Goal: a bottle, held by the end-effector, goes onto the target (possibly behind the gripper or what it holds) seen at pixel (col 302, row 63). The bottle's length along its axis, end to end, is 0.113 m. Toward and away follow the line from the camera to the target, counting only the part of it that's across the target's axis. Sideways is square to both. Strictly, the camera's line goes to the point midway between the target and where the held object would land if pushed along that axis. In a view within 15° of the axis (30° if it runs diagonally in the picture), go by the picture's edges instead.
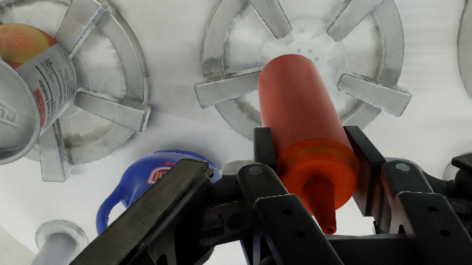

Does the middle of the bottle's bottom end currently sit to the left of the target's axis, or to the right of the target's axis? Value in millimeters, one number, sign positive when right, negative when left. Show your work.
Leading end at x=288, y=82, target at x=302, y=63
Gap along the axis ≈ 35.5 mm
Pushed straight on, it lands at x=282, y=67
Its miss has a component of 19.6 px left
Scale that way ≈ 1.58 px/mm
Offset = 19.6 / 1.58 = 12.4 mm
Answer: -12.4
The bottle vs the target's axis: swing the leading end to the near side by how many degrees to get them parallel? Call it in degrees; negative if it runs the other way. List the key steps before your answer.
Leading end at x=288, y=82
50 mm back along its center line: x=301, y=129
If it were straight, that would be at x=300, y=115
The difference has a component of 13.5 px to the far side
At about 2.03 px/mm, that's 13.5 / 2.03 = 6.7 mm
Its rear end leans asin(6.7 / 50) = 8° that way, so its leading end points to the near side
Answer: -8
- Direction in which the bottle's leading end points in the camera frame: [0.00, -0.53, 0.85]
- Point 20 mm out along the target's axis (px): x=307, y=71
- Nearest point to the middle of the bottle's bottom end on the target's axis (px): x=311, y=78
